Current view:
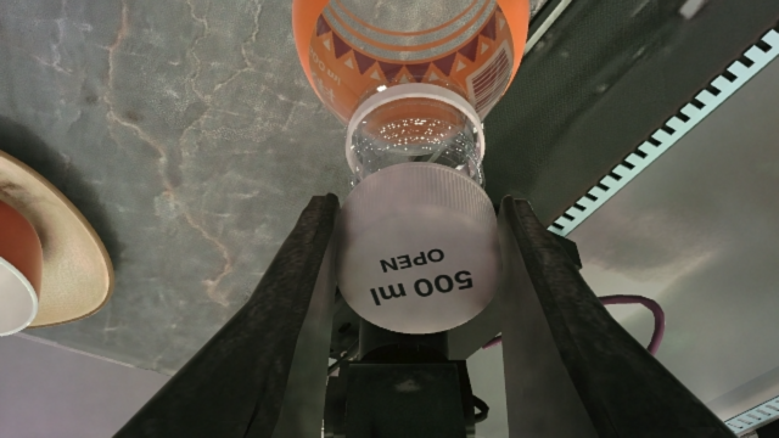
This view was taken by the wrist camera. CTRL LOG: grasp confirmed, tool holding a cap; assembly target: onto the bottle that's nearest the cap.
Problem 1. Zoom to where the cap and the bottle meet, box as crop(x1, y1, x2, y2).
crop(300, 100, 580, 380)
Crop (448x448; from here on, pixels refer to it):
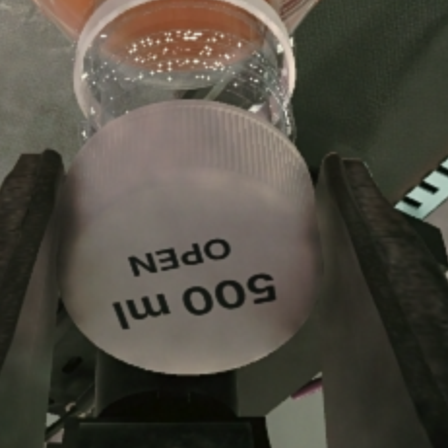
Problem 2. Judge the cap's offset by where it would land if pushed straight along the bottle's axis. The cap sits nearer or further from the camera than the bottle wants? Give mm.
Further, 1.6 mm.
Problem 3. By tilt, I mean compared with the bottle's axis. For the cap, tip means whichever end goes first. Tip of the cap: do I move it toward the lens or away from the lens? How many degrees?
Toward the lens, 11°
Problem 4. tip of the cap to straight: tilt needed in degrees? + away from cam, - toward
-11°
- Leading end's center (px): [187, 208]
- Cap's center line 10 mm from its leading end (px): [188, 261]
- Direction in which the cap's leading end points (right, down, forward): [0.02, -0.58, 0.82]
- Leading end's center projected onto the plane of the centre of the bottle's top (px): [185, 160]
